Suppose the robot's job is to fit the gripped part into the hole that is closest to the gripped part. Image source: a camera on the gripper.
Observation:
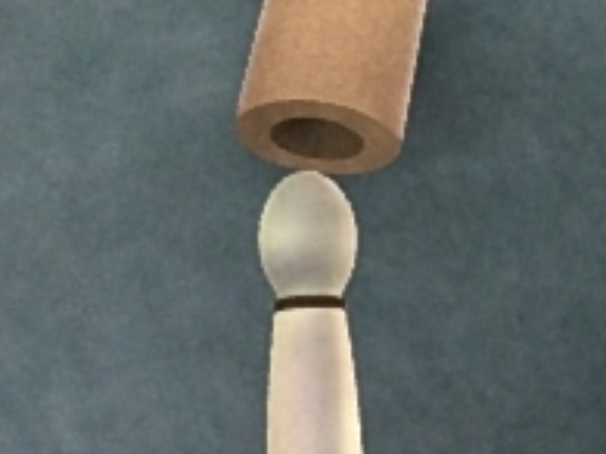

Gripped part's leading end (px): x=305, y=172
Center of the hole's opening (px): x=316, y=139
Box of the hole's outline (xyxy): [269, 117, 364, 160]
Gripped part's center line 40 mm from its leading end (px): x=313, y=414
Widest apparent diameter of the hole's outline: 96 px
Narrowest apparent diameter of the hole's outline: 41 px
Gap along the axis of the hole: 12 mm
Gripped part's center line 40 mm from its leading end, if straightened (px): x=264, y=409
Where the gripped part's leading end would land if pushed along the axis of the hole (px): x=318, y=110
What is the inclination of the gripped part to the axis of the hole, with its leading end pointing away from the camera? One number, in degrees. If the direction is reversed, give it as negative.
-9
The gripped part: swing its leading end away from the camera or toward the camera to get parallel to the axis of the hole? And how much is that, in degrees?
Away, 9°
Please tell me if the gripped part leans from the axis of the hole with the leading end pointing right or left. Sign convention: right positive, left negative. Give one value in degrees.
-11
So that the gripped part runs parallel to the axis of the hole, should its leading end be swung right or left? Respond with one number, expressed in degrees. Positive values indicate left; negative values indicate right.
-11
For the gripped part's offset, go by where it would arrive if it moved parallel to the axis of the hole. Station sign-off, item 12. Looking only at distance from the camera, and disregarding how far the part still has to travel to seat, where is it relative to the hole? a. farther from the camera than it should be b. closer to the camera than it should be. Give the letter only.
b
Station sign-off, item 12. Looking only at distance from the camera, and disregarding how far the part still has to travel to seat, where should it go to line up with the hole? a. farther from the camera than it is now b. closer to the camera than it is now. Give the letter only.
a
